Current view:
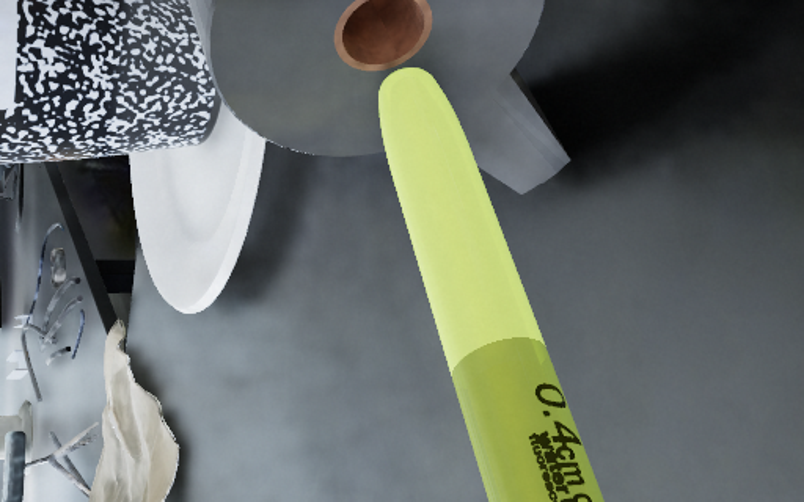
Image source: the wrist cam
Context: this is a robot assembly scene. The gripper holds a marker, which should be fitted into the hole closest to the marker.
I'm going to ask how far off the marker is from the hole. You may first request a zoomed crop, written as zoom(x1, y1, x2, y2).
zoom(250, 0, 630, 380)
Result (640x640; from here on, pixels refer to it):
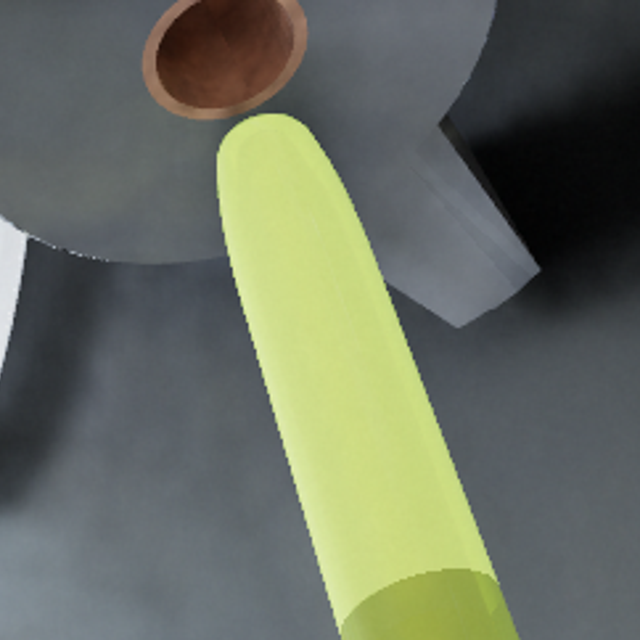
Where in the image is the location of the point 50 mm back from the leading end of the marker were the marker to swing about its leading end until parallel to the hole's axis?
(468, 581)
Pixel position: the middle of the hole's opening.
(225, 51)
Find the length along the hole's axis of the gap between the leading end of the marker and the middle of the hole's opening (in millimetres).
4.7 mm
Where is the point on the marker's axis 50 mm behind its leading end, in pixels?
(416, 602)
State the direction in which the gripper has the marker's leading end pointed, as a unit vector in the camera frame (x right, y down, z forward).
[-0.23, -0.79, 0.57]
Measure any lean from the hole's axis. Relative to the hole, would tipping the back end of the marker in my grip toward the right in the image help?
Yes
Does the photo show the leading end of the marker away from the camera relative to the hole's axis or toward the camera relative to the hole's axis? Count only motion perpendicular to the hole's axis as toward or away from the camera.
Away
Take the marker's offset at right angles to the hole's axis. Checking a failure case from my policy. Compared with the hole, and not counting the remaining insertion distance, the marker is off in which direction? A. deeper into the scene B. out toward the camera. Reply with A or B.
A
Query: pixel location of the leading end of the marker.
(262, 145)
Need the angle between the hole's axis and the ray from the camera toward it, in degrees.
42.1°
